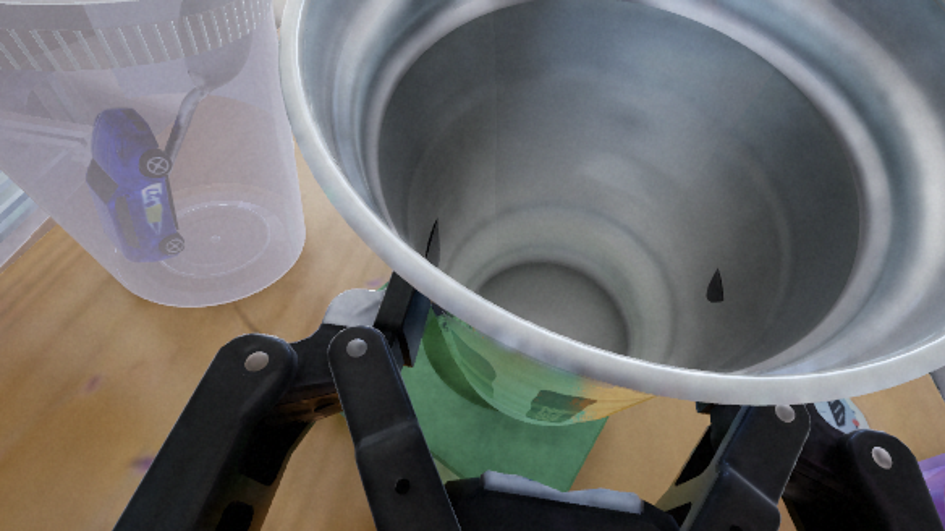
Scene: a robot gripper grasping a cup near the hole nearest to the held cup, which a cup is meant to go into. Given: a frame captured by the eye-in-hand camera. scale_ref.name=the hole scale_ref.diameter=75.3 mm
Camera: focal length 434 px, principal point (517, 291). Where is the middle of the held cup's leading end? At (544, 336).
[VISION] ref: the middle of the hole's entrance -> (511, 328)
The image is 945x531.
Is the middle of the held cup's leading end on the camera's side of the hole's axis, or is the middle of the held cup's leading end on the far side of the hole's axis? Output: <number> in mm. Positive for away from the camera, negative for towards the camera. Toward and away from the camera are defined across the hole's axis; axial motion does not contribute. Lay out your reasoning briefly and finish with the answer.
Leading end at (544, 336), hole at (511, 328)
Gap along the axis ≈ 16.2 mm
Pushed straight in, it lands at (534, 357)
Its miss has a component of 18.0 px towards the camera
Scale that way ≈ 2.01 px/mm
Offset = 18.0 / 2.01 = 9.0 mm
Final answer: -9.0

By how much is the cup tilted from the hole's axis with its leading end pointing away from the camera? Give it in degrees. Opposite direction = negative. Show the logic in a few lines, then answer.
Leading end at (544, 336)
50 mm back along its center line: (568, 278)
If it were straight, that would be at (584, 248)
The difference has a component of 30.0 px towards the camera
At about 2.46 px/mm, that's 30.0 / 2.46 = 12.2 mm
Its upper end leans asin(12.2 / 50) = 14° that way, so its leading end points away from the camera
Final answer: 14

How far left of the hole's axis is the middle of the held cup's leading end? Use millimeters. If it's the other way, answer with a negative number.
-13.5

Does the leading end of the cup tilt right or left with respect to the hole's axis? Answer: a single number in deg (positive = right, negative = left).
2

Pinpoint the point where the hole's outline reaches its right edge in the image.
(594, 361)

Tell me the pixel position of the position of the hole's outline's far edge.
(536, 268)

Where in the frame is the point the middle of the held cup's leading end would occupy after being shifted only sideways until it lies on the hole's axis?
(518, 306)
